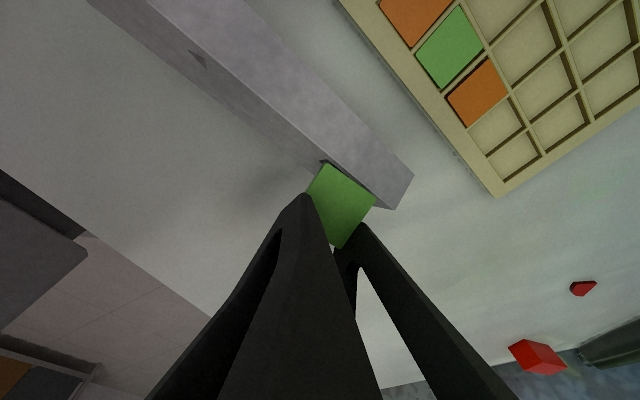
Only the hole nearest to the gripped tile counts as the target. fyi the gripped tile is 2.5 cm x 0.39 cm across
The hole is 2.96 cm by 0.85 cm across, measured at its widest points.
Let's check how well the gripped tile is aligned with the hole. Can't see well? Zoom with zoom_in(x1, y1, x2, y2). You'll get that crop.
zoom_in(280, 100, 430, 250)
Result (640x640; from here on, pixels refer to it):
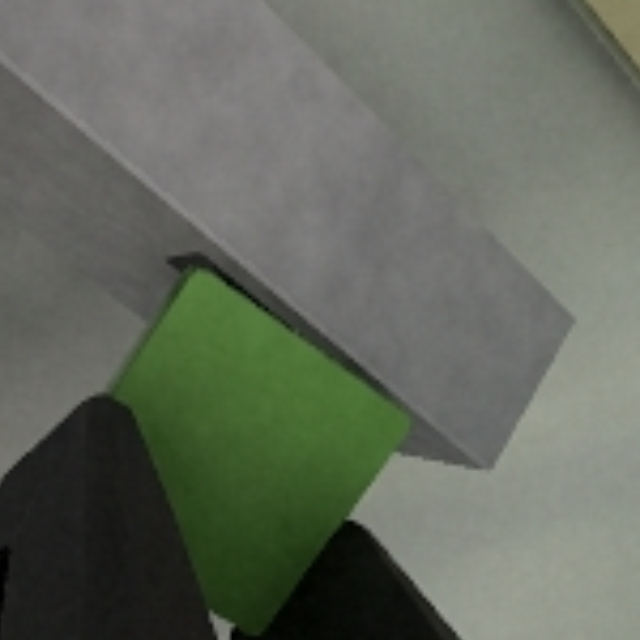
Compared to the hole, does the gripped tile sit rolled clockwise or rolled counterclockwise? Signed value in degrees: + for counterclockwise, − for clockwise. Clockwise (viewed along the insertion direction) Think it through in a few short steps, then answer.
Across its leading end, its midline runs from (193, 261) to (408, 415)
Matched to the hole, that would run from (197, 262) to (401, 412)
So it's rolled about 7° counterclockwise
=> 7
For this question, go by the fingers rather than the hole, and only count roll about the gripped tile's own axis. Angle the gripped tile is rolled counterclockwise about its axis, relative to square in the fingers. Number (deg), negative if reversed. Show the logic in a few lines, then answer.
Across its leading end, its midline runs from (193, 261) to (408, 415)
Square in the fingers, that would run from (200, 263) to (397, 410)
So it's rolled about 9° counterclockwise
=> 9
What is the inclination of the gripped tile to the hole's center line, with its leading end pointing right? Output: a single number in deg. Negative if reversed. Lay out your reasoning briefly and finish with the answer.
Leading end at (305, 342)
10 mm back along its center line: (241, 435)
If it were straight, that would be at (248, 437)
The difference has a component of 6.3 px left
At about 11.37 px/mm, that's 6.3 / 11.37 = 0.6 mm
Its back end leans asin(0.6 / 10) = 3° that way, so its leading end points right
=> 3
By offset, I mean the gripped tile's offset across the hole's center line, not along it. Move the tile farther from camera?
Yes
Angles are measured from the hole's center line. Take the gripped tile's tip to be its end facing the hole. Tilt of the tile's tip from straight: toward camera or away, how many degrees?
Toward, 13°
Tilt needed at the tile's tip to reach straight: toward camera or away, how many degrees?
Away, 13°
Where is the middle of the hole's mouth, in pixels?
(291, 345)
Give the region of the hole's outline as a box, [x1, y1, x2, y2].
[162, 251, 414, 429]
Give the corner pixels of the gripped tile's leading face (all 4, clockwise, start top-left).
(188, 260), (198, 262), (418, 420), (399, 411)
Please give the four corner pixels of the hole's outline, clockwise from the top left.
(162, 258), (200, 251), (414, 429), (364, 421)
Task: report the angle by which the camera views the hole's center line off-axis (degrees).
73°
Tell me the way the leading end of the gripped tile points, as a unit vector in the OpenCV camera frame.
[0.56, -0.82, -0.08]
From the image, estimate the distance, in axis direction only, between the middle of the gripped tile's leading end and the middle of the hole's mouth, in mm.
1.9 mm
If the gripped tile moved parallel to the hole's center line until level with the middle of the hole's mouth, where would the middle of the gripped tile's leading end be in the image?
(316, 324)
